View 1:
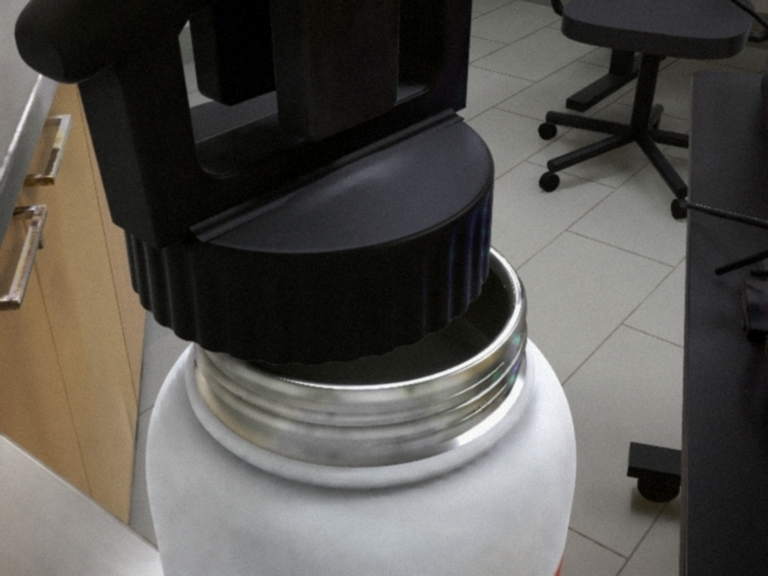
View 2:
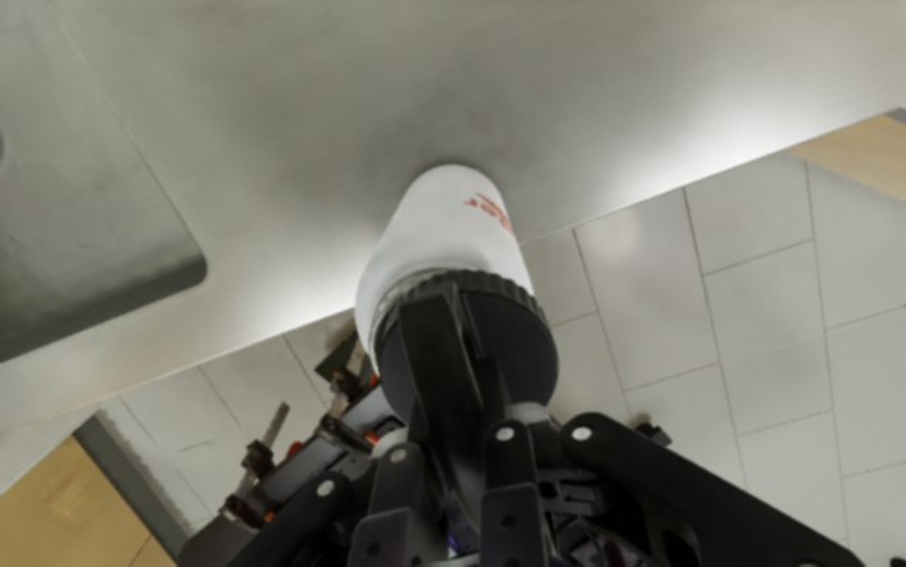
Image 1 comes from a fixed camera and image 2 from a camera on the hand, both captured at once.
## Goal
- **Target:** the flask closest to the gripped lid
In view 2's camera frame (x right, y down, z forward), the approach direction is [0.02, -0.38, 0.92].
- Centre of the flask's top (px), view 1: (360, 286)
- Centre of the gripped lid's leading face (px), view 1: (311, 257)
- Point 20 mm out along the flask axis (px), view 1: (358, 192)
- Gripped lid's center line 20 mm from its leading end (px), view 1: (308, 165)
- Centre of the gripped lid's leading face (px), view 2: (467, 344)
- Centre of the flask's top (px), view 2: (441, 351)
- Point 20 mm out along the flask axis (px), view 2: (439, 378)
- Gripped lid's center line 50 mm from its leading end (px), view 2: (464, 423)
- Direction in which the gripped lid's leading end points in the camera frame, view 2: [0.05, -0.38, 0.92]
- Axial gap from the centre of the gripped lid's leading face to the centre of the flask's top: 0.20 cm
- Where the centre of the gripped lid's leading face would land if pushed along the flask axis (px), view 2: (467, 342)
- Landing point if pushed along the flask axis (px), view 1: (312, 266)
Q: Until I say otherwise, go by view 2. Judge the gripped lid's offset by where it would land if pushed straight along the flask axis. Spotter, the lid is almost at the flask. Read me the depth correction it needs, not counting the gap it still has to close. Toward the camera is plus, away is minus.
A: -4.9 mm
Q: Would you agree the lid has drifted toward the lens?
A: Yes
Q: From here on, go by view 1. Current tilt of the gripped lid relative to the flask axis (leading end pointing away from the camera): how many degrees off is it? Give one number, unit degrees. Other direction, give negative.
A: 1
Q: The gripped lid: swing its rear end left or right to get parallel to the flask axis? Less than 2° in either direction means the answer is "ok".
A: ok
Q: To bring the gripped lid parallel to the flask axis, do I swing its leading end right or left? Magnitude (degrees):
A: Right, 1°
